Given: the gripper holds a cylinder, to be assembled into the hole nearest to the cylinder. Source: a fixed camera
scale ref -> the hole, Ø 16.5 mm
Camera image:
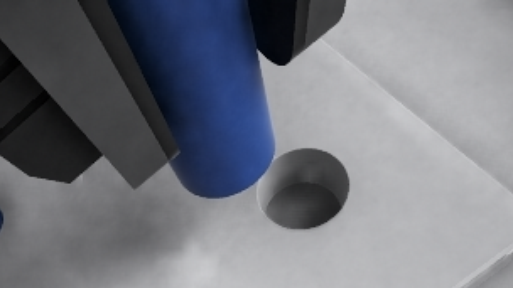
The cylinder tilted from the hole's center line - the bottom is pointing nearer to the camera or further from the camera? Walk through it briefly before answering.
If it were straight, the cylinder would be seen about 34° from end-on
It's seen about 40° from end-on
Its upper end leans 40 - 34 = 6° further from the camera, so its bottom points nearer to the camera
Final answer: Nearer

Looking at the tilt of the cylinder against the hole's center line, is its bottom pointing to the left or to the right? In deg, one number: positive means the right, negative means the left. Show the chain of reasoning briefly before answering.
Bottom at [224, 154]
20 mm back along its center line: [180, 44]
If it were straight, that would be at [190, 55]
The difference has a component of 9.1 px to the left
At about 8.95 px/mm, that's 9.1 / 8.95 = 1.0 mm
Its upper end leans asin(1.0 / 20) = 3° that way, so its bottom points to the right
Final answer: +3

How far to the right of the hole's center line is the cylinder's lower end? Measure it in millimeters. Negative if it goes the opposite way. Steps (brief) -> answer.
Bottom at [224, 154], hole at [301, 187]
Gap along the axis ≈ 18.0 mm
Pushed straight in, it lands at [240, 205]
Its miss has a component of 62.9 px to the left
Scale that way ≈ 5.28 px/mm
Offset = 62.9 / 5.28 = 11.9 mm
Final answer: -11.9
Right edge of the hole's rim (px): [347, 177]
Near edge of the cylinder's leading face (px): [229, 198]
